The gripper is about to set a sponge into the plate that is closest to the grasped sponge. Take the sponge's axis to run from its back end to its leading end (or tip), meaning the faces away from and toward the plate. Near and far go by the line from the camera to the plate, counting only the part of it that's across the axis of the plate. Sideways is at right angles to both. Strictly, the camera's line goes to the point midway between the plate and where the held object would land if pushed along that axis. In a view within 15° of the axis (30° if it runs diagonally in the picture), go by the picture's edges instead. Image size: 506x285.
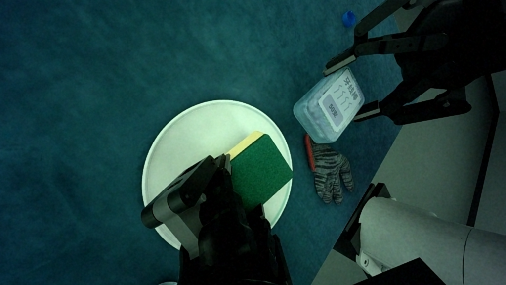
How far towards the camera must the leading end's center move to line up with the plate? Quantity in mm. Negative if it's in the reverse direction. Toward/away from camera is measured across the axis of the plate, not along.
-1.7
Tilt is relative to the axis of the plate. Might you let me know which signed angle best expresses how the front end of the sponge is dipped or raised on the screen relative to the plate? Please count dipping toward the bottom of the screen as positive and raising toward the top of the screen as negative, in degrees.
-12°
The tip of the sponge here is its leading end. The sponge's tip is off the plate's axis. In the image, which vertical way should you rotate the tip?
Down
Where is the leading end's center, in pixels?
(237, 176)
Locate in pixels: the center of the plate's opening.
(232, 176)
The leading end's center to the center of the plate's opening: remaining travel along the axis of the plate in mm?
Hard to tell at this size: about 7 to 30 mm. A closer look would settle it.
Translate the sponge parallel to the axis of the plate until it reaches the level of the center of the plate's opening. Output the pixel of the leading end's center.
(232, 174)
